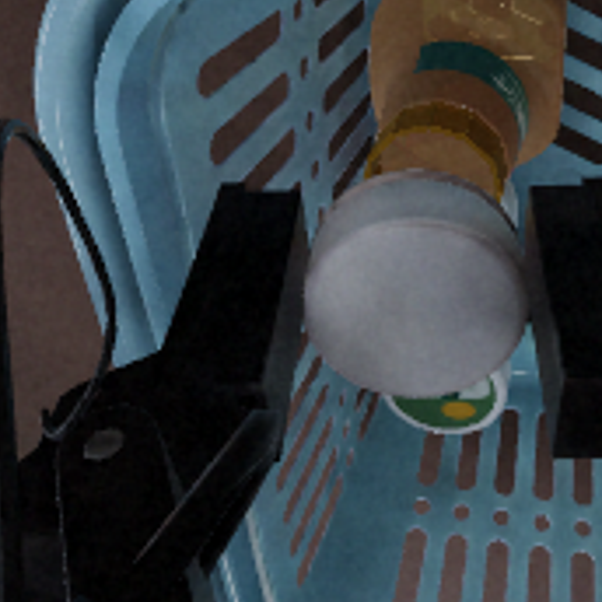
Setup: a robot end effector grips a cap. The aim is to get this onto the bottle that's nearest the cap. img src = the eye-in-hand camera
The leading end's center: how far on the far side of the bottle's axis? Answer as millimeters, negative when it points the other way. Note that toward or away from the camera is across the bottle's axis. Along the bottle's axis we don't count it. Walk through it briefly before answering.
Leading end at (416, 260), bottle at (431, 190)
Gap along the axis ≈ 35.7 mm
Pushed straight on, it lands at (444, 168)
Its miss has a component of 24.1 px to the near side
Scale that way ≈ 3.74 px/mm
Offset = 24.1 / 3.74 = 6.4 mm
=> -6.4

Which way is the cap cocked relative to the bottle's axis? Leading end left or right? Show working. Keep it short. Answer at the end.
Leading end at (416, 260)
10 mm back along its center line: (416, 293)
If it were straight, that would be at (406, 294)
The difference has a component of 8.8 px right
At about 5.7 px/mm, that's 8.8 / 5.7 = 1.5 mm
Its rear end leans asin(1.5 / 10) = 9° that way, so its leading end points left
=> left

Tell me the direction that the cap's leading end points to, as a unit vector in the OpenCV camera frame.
[-0.02, -0.52, 0.86]

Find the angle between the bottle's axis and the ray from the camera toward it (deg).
32

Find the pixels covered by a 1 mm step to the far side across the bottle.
3.7

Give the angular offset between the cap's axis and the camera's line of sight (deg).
35
